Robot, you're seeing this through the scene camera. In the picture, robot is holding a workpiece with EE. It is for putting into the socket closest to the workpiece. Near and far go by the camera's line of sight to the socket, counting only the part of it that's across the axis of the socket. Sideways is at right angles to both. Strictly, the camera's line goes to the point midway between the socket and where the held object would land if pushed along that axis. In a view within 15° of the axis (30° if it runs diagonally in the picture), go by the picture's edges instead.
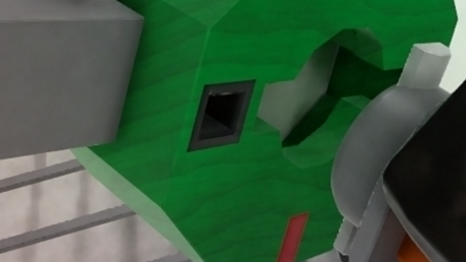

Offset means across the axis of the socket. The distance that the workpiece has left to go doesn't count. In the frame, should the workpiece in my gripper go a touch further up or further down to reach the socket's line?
up
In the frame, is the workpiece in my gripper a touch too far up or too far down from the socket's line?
down
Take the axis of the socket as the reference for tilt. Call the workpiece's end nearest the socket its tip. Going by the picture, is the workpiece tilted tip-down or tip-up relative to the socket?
tip-up
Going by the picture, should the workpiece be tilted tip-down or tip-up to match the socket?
tip-down
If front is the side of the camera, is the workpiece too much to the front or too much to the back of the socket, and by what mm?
Too much to the front, 4.9 mm.
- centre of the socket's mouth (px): (334, 98)
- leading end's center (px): (379, 142)
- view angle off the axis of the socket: 58.2°
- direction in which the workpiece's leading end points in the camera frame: [-0.68, -0.42, 0.60]
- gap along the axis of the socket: 14.0 mm
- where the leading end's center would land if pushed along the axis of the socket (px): (312, 103)
